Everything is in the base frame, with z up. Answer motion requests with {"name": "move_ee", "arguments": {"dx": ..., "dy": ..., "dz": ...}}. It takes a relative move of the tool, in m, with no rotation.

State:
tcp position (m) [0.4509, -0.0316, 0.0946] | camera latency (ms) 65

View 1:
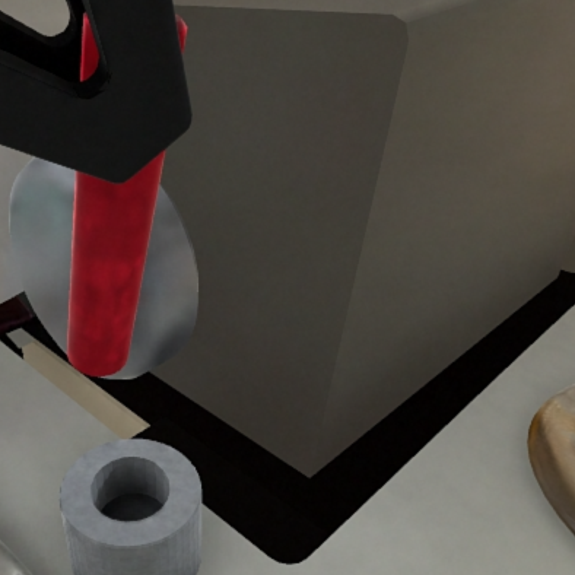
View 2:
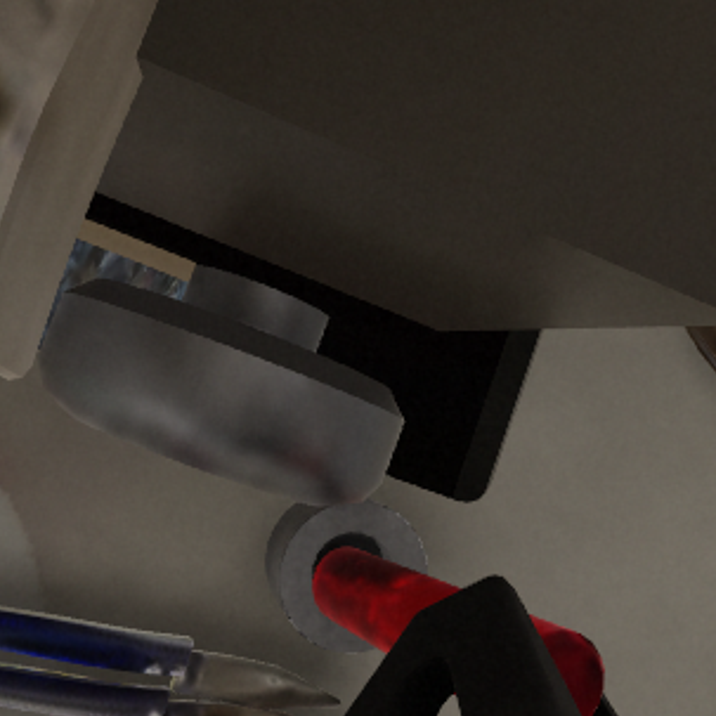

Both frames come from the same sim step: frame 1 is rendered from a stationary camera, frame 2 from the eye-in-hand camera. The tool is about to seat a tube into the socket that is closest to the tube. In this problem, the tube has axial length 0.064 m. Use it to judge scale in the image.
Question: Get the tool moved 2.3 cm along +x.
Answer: {"name": "move_ee", "arguments": {"dx": 0.0230, "dy": 0.0000, "dz": 0.0000}}
